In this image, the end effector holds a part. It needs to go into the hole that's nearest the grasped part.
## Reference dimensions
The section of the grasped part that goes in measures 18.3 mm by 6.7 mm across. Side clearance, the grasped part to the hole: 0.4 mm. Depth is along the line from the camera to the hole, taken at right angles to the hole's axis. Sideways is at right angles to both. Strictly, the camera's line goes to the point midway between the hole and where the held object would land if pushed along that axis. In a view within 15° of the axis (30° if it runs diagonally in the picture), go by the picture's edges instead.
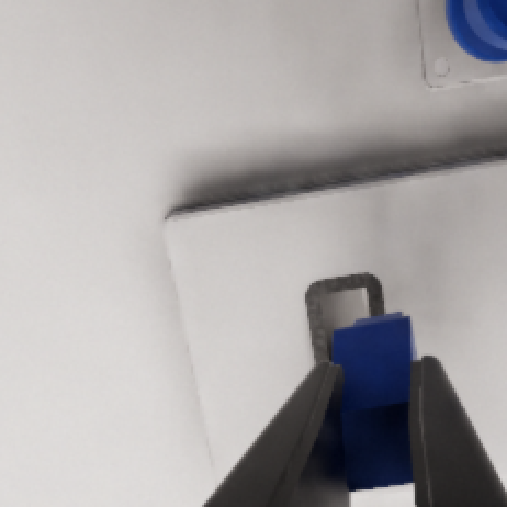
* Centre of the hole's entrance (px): (351, 352)
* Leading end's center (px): (390, 378)
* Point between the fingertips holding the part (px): (374, 380)
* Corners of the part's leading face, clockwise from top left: (354, 319), (402, 311), (424, 434), (379, 441)
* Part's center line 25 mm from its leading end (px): (380, 444)
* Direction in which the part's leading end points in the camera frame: [0.16, -0.35, 0.92]
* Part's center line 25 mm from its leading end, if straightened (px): (421, 440)
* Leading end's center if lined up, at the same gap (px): (359, 373)
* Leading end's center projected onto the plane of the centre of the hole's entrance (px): (379, 356)

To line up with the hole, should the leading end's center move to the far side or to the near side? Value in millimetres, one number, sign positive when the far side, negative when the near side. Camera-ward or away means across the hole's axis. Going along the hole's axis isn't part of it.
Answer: -2

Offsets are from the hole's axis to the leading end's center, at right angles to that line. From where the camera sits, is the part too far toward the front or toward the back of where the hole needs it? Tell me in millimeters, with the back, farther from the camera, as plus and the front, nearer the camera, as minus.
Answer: +2 mm

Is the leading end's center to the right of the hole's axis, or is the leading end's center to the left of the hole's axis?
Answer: Right

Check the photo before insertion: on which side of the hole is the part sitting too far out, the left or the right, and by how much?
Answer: The right, 4 mm

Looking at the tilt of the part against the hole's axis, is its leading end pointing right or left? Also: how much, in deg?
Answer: Right, 10°

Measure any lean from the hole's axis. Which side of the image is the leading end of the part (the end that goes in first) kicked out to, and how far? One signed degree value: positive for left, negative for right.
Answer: -10°

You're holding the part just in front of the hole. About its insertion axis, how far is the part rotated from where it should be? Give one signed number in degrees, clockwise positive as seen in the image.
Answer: -4°

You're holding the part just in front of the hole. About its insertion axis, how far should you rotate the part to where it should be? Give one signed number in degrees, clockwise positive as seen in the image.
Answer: +4°

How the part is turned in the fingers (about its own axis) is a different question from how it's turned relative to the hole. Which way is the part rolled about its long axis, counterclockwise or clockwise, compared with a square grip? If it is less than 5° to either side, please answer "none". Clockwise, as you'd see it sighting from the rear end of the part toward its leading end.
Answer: Counterclockwise
